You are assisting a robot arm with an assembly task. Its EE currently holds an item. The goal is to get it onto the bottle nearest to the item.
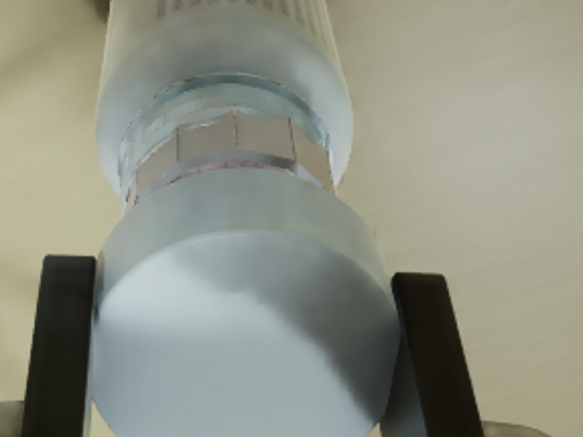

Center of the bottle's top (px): (234, 244)
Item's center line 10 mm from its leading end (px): (242, 337)

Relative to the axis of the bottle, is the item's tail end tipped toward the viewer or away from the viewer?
Toward

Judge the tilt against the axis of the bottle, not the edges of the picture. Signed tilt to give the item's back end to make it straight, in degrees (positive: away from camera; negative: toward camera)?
+3°

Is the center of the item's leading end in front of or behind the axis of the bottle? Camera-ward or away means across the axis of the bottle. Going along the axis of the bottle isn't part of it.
In front

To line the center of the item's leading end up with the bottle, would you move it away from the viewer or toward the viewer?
Away
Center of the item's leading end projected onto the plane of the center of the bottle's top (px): (233, 200)
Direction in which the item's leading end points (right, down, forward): [-0.02, -0.50, 0.86]
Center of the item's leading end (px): (239, 297)
